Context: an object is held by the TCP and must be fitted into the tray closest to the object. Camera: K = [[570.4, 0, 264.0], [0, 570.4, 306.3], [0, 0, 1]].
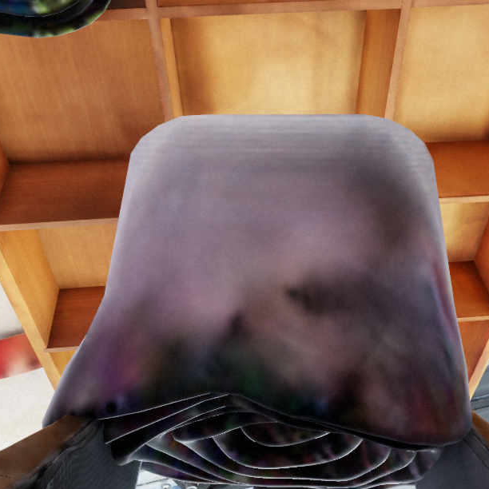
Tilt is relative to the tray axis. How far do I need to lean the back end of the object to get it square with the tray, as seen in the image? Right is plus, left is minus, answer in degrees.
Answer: 8.9°
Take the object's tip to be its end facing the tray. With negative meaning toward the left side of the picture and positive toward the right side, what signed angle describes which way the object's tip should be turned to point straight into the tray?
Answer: -8.9°
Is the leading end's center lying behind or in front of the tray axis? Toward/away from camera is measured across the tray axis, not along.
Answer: In front
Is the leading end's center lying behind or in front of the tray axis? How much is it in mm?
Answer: In front, 11.9 mm
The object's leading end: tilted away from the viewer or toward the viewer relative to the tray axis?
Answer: Toward
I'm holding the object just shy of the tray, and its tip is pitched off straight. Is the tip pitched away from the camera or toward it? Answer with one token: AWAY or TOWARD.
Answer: TOWARD
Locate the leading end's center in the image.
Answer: (278,218)
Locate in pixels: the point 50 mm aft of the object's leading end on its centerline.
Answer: (274,384)
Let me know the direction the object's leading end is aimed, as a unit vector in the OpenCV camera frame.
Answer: [0.03, -0.89, 0.46]
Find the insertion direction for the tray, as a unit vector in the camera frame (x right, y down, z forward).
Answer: [-0.09, -0.74, 0.67]
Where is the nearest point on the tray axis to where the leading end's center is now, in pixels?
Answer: (305,244)
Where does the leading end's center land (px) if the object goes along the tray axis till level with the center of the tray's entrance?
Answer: (258,98)
